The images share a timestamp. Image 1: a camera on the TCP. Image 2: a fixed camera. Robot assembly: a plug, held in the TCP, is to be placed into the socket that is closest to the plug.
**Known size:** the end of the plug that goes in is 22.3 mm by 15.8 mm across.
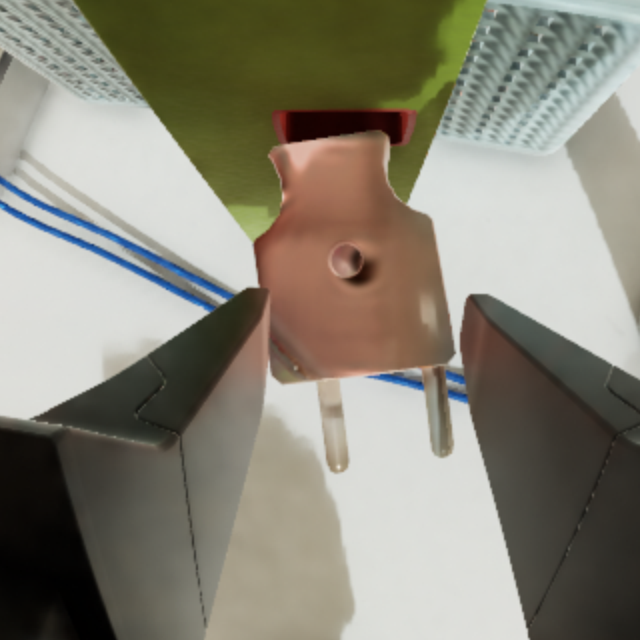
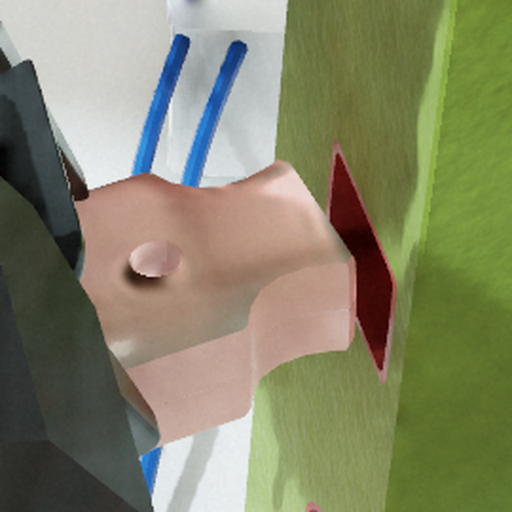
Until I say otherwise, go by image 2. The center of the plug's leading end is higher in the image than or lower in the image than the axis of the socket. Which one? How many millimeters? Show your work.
Leading end at (324,251), socket at (359,261)
Gap along the axis ≈ 3.7 mm
Pushed straight in, it lands at (353,246)
Its miss has a component of 16.0 px up in the image
Scale that way ≈ 8.08 px/mm
Offset = 16.0 / 8.08 = 2.0 mm
Answer: Higher, 2.0 mm
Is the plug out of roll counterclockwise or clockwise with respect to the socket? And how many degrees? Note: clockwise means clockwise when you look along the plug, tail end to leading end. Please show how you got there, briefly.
Across its leading end, its midline runs from (322,296) to (326,204)
Matched to the socket, that would run from (320,292) to (329,208)
So it's rolled about 6° counterclockwise
Answer: Counterclockwise, 6 degrees
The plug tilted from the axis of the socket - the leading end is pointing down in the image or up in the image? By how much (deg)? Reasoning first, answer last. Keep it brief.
Leading end at (324,251)
20 mm back along its center line: (173,291)
If it were straight, that would be at (167,277)
The difference has a component of 14.3 px down in the image
At about 8.22 px/mm, that's 14.3 / 8.22 = 1.7 mm
Its tail end leans asin(1.7 / 20) = 5° that way, so its leading end points up in the image
Answer: Up, 5 degrees
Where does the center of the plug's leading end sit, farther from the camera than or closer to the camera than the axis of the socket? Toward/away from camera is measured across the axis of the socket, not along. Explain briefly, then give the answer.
Image 2: leading end at (324,251), socket at (359,261)
Image 1: leading end at (330,147), socket at (344,128)
Let g be the gap along the axis, d the offset away from image 2's camera, and s the offset downward in image 2
s ≈ -2.0 mm
In image 2 it looks 4.0 mm out along the axis: 0.97 g + 0.26 d = 4.0
In image 1 it looks -2.6 mm across the axis (right is positive): -0.67 d + 0.74 s = -2.6
Solving: g = 3.7 mm, d = 1.7 mm
Answer: Farther
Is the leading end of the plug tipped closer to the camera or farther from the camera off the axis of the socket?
Farther
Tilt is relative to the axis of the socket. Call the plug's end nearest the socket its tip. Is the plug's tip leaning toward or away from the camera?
It's leaning away from the camera.
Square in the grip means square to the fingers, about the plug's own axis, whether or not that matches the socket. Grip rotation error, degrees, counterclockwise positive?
+8°
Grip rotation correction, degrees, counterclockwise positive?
-8°
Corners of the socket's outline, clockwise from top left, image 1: (277,112), (411,111), (402,144), (286,144)
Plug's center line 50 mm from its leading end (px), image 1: (363,417)
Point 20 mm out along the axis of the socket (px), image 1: (345,232)
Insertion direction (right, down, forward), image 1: [0.01, -0.97, 0.25]
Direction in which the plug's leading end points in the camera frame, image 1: [-0.11, -0.96, 0.26]
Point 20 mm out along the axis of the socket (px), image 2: (202,288)
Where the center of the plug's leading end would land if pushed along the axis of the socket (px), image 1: (330,129)
